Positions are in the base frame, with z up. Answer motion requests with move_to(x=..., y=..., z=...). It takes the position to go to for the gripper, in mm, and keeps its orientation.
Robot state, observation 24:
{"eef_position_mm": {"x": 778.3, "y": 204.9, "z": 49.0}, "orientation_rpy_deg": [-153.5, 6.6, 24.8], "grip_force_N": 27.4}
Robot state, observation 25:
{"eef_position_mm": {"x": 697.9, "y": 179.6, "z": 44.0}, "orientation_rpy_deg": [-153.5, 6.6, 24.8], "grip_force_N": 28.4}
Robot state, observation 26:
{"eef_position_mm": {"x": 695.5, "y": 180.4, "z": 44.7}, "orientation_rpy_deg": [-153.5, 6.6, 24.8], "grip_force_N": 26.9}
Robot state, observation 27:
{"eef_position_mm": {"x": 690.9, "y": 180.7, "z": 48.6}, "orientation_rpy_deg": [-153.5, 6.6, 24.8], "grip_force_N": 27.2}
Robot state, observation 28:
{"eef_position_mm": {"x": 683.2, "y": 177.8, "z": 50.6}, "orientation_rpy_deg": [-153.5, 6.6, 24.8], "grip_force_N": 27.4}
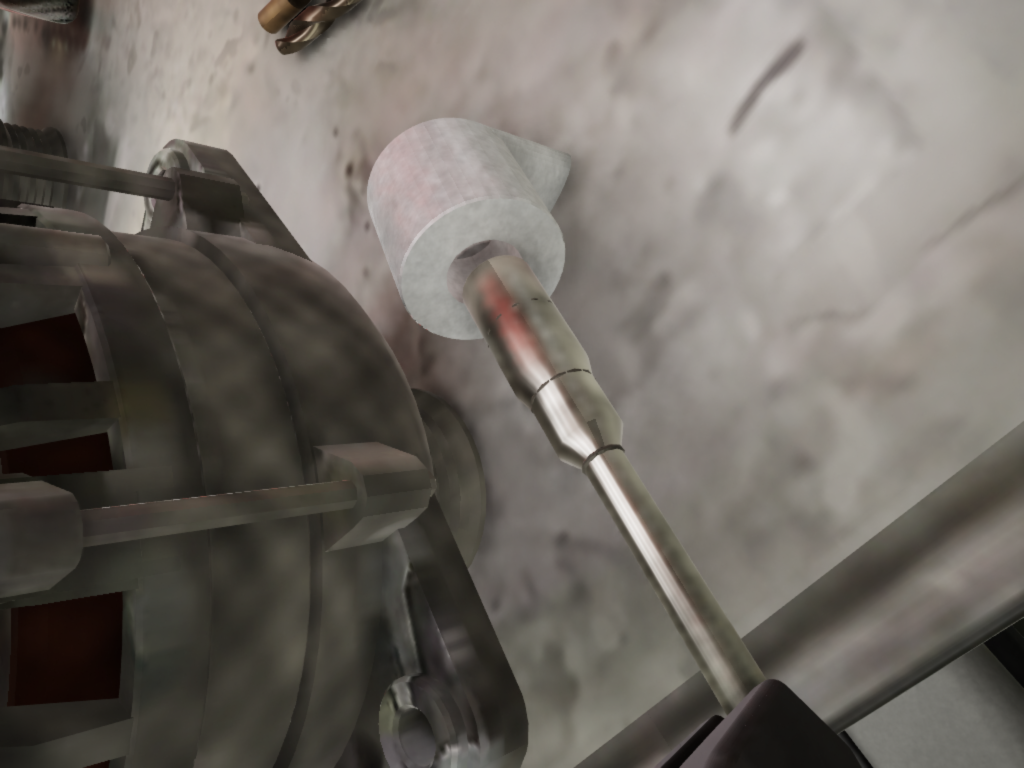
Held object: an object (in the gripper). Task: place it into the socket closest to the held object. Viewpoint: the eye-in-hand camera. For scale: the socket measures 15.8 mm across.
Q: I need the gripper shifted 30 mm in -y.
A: move_to(x=683.2, y=147.8, z=50.6)
